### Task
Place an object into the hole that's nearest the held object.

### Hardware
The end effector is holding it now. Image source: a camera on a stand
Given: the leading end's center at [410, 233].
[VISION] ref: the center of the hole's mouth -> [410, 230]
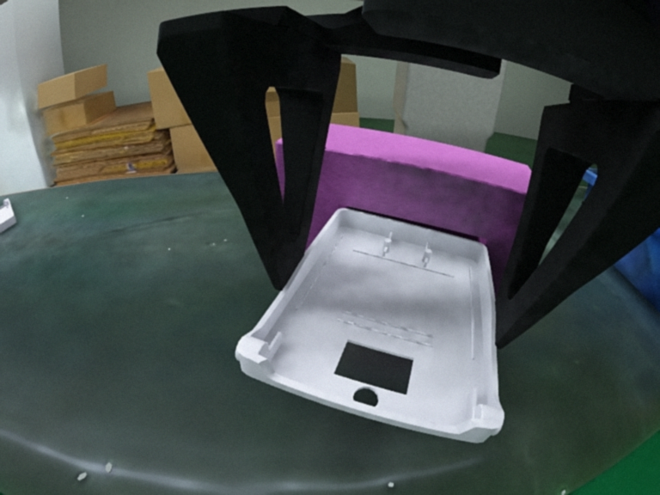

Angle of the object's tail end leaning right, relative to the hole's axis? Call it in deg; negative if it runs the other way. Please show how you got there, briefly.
Leading end at [410, 233]
50 mm back along its center line: [392, 307]
If it were straight, that would be at [390, 314]
The difference has a component of 0.6 px right
At about 3.16 px/mm, that's 0.6 / 3.16 = 0.2 mm
Its tail end leans asin(0.2 / 50) = 0° that way
Answer: 0
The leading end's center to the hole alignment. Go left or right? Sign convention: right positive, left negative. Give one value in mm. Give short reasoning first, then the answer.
Leading end at [410, 233], hole at [410, 230]
Gap along the axis ≈ 0.9 mm
Pushed straight in, it lands at [411, 232]
Its miss has a component of 0.8 px right
Scale that way ≈ 2.25 px/mm
Offset = 0.8 / 2.25 = 0.4 mm
Answer: -0.4
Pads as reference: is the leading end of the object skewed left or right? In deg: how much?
1° left
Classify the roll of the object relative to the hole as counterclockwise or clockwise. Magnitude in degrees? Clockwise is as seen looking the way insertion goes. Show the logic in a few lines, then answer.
Across its leading end, its midline runs from [339, 215] to [481, 252]
Matched to the hole, that would run from [339, 217] to [481, 250]
So it's rolled about 1° clockwise
Answer: 1° clockwise
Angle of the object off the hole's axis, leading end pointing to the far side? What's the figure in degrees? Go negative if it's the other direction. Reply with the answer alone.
4
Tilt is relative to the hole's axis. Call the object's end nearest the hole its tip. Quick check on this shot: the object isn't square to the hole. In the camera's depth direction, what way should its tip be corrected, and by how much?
Toward the camera, 4°
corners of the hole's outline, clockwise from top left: [337, 204], [487, 239], [480, 257], [336, 223]
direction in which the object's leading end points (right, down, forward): [0.32, -0.50, 0.81]
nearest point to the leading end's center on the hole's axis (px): [410, 231]
